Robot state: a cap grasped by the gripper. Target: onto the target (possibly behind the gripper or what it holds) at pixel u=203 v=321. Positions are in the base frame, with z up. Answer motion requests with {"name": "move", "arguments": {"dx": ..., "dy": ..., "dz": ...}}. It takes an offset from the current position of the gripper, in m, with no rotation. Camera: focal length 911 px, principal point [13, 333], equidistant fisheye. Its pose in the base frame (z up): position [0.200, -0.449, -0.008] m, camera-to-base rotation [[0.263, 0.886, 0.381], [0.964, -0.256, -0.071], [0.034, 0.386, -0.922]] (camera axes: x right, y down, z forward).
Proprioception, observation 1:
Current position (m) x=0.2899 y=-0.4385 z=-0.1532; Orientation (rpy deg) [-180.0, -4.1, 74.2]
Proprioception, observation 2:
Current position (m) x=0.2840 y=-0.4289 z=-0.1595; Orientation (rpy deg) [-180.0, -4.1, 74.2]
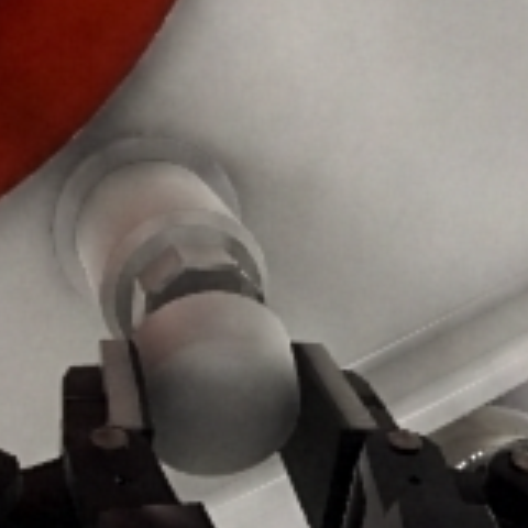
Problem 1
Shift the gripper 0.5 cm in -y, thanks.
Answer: {"name": "move", "arguments": {"dx": 0.0000, "dy": -0.0050, "dz": 0.0000}}
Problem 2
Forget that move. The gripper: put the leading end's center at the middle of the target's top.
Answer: {"name": "move", "arguments": {"dx": -0.0030, "dy": 0.0029, "dz": -0.0135}}
